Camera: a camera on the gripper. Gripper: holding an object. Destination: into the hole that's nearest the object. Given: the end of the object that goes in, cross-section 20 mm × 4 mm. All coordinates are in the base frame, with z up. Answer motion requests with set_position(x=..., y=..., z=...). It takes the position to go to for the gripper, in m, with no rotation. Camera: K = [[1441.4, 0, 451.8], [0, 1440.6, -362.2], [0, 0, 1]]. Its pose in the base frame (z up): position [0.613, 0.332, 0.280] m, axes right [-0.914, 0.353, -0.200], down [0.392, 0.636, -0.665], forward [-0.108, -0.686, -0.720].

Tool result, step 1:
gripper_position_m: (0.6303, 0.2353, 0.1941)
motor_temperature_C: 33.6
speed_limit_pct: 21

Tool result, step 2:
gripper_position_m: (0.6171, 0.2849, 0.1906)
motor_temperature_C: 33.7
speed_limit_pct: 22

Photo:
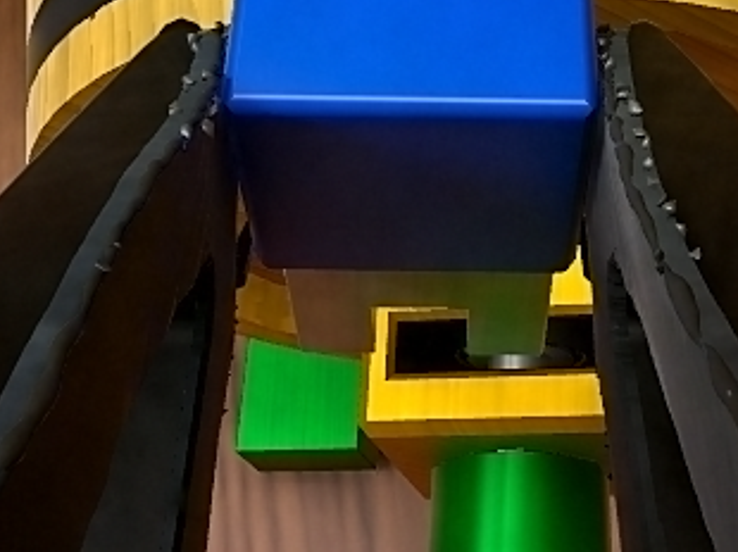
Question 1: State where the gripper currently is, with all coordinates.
(0.6171, 0.2849, 0.1906)

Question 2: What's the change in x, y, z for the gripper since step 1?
(-0.0132, 0.0496, -0.0035)

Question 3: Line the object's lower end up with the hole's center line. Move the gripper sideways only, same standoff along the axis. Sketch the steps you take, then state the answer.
Now at (0.6171, 0.2849, 0.1906)
Move by (-0.0046, -0.0055, 0.0000)
x: 0.6171 - 0.0046 = 0.6125
y: 0.2849 - 0.0055 = 0.2794
z: 0.1906 + 0.0000 = 0.1906
=> set_position(x=0.6125, y=0.2794, z=0.1906)
